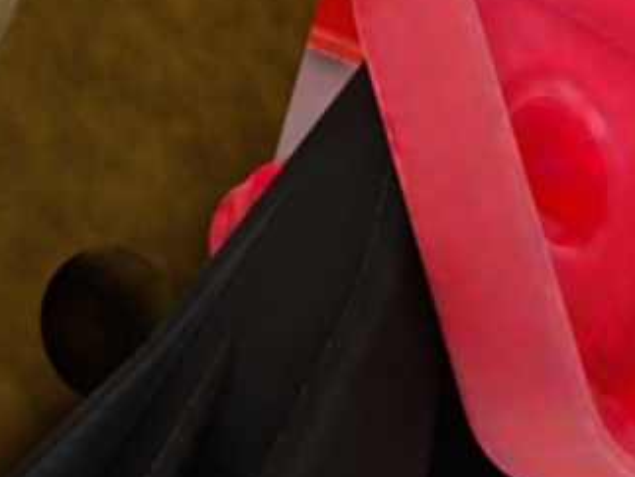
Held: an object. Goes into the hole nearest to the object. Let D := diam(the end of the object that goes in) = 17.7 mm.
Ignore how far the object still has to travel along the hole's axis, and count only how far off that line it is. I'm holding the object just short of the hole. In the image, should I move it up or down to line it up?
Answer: down

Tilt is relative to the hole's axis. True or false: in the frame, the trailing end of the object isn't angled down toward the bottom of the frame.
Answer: False

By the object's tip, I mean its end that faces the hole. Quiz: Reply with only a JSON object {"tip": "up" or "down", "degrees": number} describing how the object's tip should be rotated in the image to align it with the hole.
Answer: {"tip": "down", "degrees": 4}

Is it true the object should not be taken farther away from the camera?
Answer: Yes
